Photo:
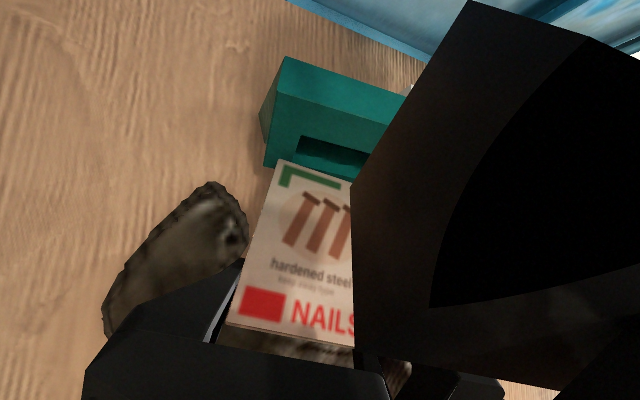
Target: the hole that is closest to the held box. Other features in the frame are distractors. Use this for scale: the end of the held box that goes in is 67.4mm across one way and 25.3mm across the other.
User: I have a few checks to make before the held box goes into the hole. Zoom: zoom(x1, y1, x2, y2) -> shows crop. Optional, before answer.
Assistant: zoom(190, 100, 490, 400)
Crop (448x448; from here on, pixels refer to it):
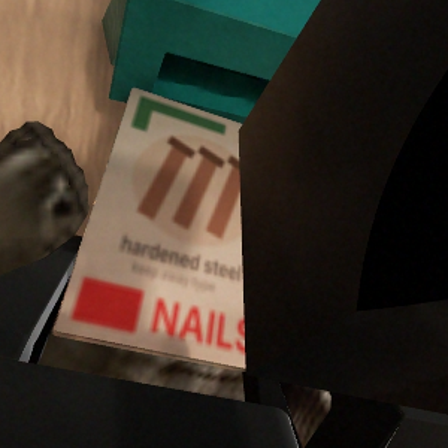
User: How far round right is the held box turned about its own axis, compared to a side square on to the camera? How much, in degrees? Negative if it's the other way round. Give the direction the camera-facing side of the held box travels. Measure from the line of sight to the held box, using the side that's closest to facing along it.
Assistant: 13.5
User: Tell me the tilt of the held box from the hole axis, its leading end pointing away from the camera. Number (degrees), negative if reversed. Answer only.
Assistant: 0.0
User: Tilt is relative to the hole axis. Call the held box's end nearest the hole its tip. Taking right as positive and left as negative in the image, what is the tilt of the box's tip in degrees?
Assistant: 5.5°
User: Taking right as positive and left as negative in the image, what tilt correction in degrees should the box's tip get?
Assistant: -5.5°
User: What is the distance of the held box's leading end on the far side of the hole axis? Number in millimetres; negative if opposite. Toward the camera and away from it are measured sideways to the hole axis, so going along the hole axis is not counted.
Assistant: 15
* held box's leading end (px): (198, 126)
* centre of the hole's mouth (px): (235, 94)
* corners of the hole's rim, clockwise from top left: (165, 51), (323, 94), (291, 128), (151, 94)
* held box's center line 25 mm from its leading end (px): (190, 174)
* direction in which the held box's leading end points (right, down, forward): [0.15, -0.84, 0.52]
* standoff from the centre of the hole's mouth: 7 mm
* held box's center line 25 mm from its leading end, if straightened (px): (195, 175)
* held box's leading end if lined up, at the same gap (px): (235, 107)
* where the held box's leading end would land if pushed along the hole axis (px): (199, 114)
